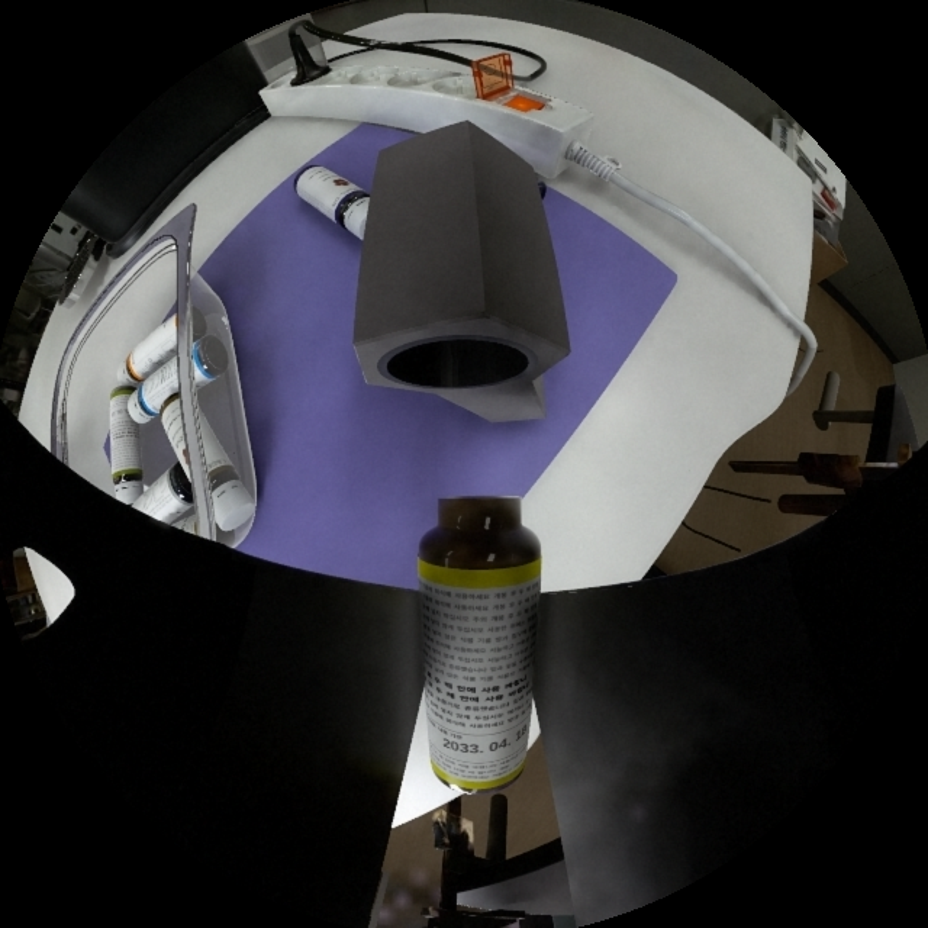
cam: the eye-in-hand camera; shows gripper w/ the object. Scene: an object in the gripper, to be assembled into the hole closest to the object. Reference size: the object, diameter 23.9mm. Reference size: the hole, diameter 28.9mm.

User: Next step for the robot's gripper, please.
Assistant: Shift the object 3 mm left and 2 mm away from the camera. Then slide it straight in.
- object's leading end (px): (479, 497)
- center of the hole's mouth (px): (457, 368)
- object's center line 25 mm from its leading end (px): (479, 619)
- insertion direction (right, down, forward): [-0.04, -1.00, 0.04]
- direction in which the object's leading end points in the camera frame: [-0.01, -1.00, 0.05]
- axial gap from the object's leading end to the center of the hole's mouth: 26 mm
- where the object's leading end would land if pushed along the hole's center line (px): (473, 364)
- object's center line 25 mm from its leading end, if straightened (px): (483, 619)
